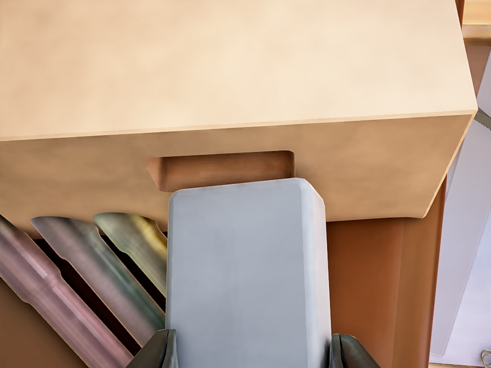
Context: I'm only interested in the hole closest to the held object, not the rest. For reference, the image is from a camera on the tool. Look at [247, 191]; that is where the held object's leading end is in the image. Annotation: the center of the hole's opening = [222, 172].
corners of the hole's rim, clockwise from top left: [141, 158], [294, 149], [295, 186], [160, 192]
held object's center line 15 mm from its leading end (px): [248, 274]
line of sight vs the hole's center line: 63 deg
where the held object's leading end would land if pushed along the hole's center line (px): [247, 172]
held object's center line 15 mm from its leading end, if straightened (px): [248, 271]
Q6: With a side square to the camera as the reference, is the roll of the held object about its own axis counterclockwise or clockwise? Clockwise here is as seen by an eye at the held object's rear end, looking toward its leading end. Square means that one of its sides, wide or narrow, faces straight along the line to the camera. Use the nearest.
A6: counterclockwise
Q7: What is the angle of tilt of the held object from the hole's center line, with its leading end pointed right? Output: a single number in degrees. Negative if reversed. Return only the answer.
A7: 0
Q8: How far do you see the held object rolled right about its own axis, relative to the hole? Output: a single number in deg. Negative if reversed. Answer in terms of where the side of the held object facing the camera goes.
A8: -13
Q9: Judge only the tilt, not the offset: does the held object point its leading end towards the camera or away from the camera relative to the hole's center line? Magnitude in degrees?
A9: 9 deg towards
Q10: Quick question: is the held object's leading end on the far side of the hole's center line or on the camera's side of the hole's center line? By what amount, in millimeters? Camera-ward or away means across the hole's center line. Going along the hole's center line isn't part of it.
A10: 0 mm
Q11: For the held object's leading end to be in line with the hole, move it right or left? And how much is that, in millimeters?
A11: 5 mm left
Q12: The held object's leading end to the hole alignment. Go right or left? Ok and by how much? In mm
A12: 5 mm left
